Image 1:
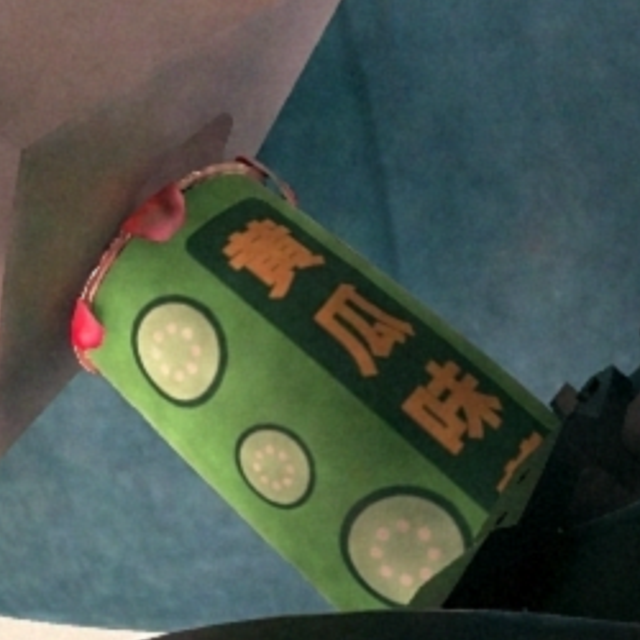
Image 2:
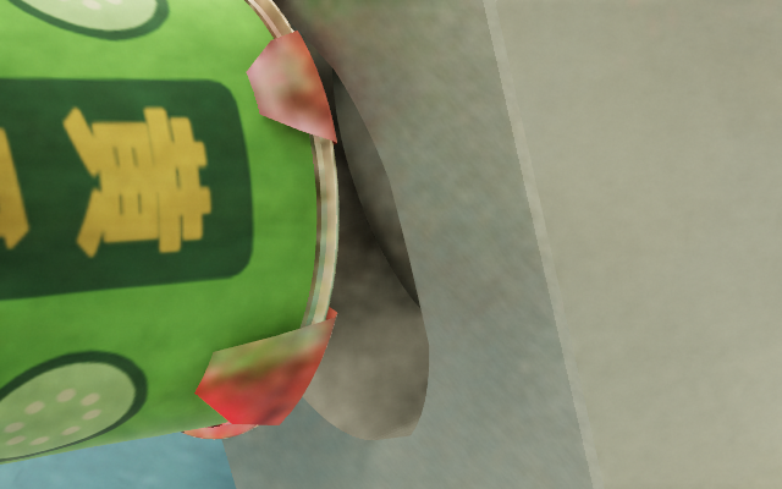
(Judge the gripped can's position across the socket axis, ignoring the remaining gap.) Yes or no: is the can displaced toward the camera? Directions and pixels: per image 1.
Yes

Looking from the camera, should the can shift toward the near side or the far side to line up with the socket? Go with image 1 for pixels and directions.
Far side

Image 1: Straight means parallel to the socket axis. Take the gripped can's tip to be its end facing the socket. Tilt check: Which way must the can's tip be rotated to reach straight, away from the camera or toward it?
The tip must be rotated 20° toward the camera.

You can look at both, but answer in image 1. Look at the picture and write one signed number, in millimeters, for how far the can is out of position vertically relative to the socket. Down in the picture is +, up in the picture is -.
+7 mm

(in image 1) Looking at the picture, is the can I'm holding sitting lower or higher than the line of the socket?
lower

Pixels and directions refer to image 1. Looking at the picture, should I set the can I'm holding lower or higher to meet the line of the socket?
higher

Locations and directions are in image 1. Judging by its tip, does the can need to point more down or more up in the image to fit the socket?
down
